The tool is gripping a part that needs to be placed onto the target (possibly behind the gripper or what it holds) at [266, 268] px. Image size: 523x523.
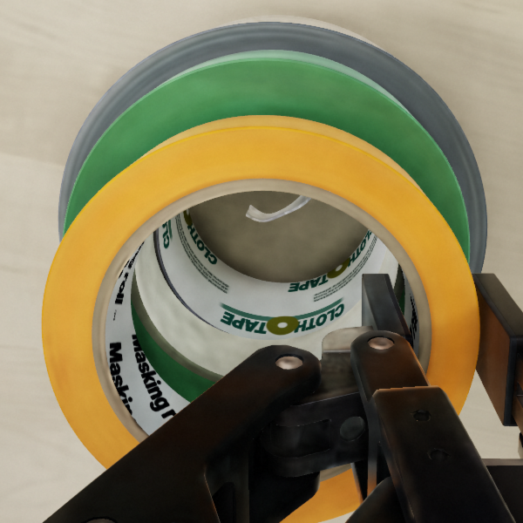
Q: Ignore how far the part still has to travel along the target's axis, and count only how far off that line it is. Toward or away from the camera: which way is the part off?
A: Away from the camera
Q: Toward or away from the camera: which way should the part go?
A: Toward the camera
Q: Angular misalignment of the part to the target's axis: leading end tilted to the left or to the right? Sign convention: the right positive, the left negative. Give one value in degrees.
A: 0
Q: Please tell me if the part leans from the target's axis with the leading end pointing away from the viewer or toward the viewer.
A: away
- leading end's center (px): [267, 305]
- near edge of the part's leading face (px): [298, 117]
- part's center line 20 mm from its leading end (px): [263, 338]
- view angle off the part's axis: 24 degrees
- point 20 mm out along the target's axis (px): [260, 302]
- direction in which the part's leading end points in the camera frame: [-0.01, -0.23, 0.97]
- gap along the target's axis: 6.0 mm
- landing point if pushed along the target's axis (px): [269, 295]
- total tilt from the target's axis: 4 degrees
